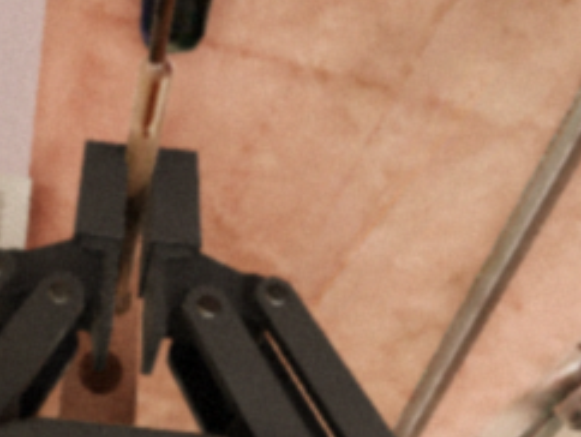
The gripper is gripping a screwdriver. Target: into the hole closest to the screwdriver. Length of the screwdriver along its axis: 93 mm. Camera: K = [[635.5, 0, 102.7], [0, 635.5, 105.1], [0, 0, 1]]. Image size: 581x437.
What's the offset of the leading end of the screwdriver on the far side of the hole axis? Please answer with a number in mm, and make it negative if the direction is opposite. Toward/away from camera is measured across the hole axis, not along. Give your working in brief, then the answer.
Leading end at [115, 300], hole at [100, 370]
Gap along the axis ≈ 28.9 mm
Pushed straight in, it lands at [104, 358]
Its miss has a component of 12.6 px further from the camera
Scale that way ≈ 3.92 px/mm
Offset = 12.6 / 3.92 = 3.2 mm
=> 3.2
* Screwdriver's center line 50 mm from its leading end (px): [142, 148]
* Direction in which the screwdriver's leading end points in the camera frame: [-0.08, 0.72, 0.69]
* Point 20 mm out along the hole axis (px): [107, 333]
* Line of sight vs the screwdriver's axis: 30°
